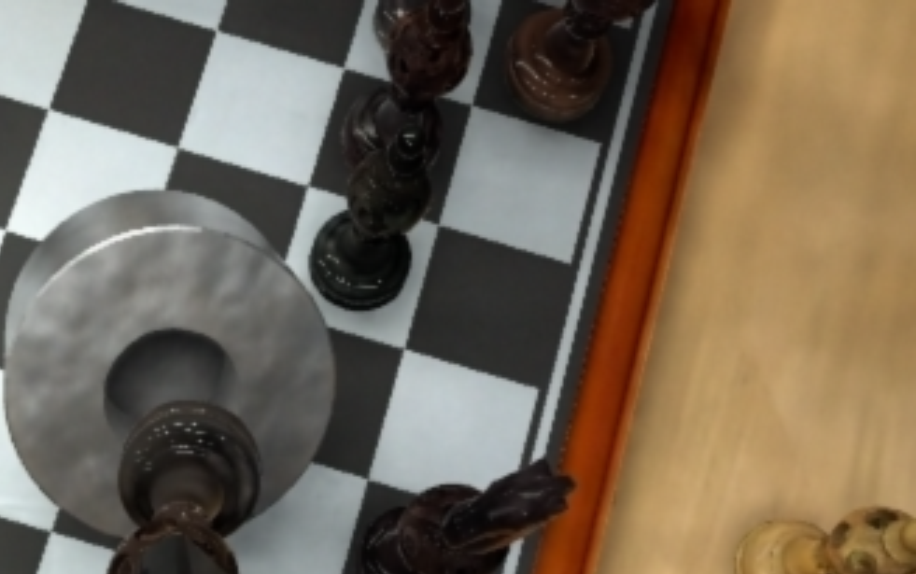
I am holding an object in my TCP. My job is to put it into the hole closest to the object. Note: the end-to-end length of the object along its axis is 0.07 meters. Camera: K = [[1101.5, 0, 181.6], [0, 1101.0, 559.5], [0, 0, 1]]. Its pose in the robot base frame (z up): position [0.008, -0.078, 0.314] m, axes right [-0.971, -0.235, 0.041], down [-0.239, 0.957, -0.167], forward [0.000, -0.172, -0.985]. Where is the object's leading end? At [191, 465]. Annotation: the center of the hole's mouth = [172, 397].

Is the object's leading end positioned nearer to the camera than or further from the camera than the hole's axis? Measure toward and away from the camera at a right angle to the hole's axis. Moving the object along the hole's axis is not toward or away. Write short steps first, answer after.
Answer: Leading end at [191, 465], hole at [172, 397]
Gap along the axis ≈ 28.6 mm
Pushed straight in, it lands at [173, 412]
Its miss has a component of 14.7 px further from the camera
Scale that way ≈ 4.23 px/mm
Offset = 14.7 / 4.23 = 3.5 mm
Final answer: Further
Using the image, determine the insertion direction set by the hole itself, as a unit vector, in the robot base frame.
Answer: [0.24, -0.58, -0.78]
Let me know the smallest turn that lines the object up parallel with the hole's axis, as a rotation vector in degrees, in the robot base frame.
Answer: [4, -7, 7]
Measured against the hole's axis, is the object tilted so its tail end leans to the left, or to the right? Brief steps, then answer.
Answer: Leading end at [191, 465]
20 mm back along its center line: [186, 513]
If it were straight, that would be at [206, 510]
The difference has a component of 20.0 px to the left
At about 5.45 px/mm, that's 20.0 / 5.45 = 3.7 mm
Its tail end leans asin(3.7 / 20) = 11° that way, so its leading end points to the right
Final answer: Left
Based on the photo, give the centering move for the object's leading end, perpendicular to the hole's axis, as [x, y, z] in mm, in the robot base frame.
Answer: [0.9, -2.6, 2.3]
